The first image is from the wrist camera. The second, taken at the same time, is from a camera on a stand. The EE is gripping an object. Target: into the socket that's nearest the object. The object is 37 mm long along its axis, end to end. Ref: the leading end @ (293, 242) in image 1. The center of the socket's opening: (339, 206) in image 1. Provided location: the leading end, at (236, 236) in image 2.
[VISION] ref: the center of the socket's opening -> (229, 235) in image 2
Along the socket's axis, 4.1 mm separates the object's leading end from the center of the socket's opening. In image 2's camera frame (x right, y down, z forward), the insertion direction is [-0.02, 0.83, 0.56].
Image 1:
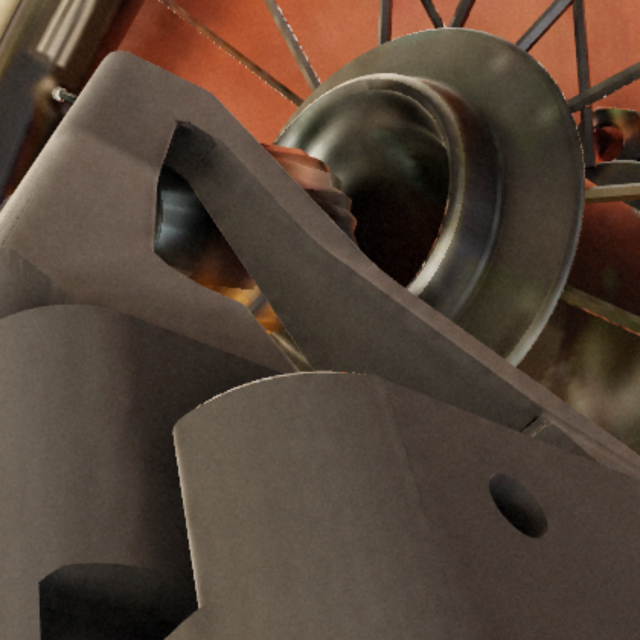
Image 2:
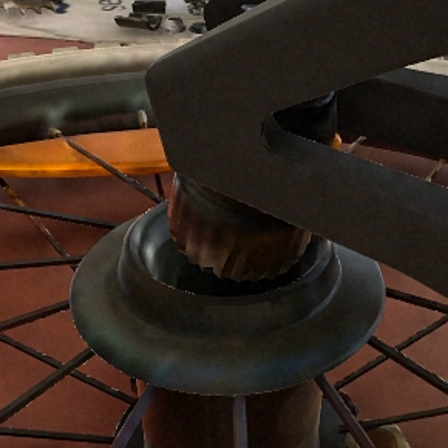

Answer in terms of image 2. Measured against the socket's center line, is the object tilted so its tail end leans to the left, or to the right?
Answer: right
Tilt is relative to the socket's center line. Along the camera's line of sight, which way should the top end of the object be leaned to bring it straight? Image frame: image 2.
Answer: Away from the camera
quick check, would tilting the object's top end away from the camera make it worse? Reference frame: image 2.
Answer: no
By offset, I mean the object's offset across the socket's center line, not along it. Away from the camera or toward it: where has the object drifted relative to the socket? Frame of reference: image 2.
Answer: Toward it
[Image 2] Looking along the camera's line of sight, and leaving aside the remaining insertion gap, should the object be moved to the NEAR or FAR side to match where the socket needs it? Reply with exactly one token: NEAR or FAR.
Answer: FAR
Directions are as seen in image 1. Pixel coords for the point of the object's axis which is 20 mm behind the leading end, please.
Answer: (179, 227)
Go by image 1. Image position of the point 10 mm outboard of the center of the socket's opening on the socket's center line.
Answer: (286, 179)
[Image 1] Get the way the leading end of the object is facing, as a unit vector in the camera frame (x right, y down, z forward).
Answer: [0.75, 0.12, 0.65]
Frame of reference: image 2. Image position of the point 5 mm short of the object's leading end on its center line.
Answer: (241, 215)
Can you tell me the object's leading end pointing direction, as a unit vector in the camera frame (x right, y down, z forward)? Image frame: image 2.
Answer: [-0.20, 0.71, 0.68]
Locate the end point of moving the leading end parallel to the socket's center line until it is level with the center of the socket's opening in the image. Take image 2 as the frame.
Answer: (236, 256)
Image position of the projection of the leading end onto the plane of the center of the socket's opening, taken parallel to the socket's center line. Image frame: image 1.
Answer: (315, 251)
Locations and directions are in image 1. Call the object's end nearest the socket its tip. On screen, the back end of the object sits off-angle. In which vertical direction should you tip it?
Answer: Up
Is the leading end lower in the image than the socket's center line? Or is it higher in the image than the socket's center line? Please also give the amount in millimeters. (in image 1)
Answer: lower, 7 mm
